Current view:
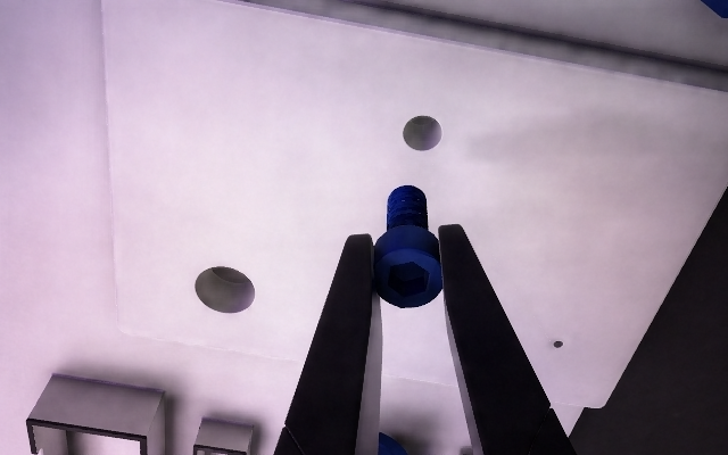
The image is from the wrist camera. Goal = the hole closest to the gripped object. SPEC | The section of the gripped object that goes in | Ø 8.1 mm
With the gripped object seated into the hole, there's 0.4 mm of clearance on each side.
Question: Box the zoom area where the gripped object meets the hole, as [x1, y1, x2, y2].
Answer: [250, 70, 540, 360]
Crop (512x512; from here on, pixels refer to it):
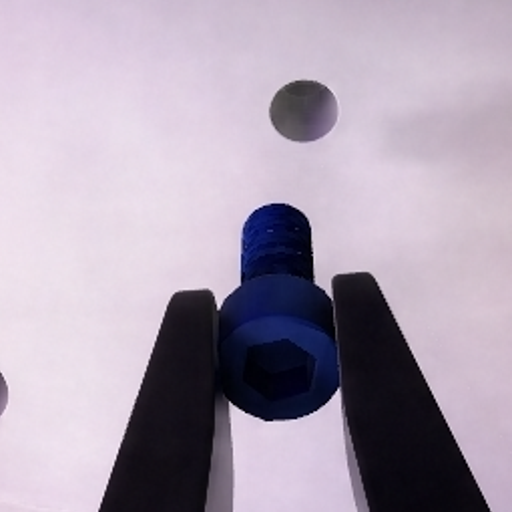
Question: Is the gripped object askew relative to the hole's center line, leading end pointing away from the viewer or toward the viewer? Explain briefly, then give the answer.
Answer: If it were straight, the gripped object would be seen about 32° from end-on
It's seen about 28° from end-on
Its back end leans 32 - 28 = 4° toward the viewer, so its leading end points away from the viewer
Answer: away
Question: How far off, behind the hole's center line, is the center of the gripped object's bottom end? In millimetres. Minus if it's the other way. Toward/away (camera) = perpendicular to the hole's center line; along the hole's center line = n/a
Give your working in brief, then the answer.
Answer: Leading end at (276, 231), hole at (304, 111)
Gap along the axis ≈ 25.8 mm
Pushed straight in, it lands at (276, 129)
Its miss has a component of 16.5 px away from the viewer
Scale that way ≈ 6.72 px/mm
Offset = 16.5 / 6.72 = 2.5 mm
Answer: 2.5
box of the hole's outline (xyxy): [270, 80, 337, 141]
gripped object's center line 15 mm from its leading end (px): (277, 298)
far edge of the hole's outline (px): (304, 142)
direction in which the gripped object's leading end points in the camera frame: [0.05, -0.51, 0.86]
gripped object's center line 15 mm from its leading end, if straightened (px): (276, 306)
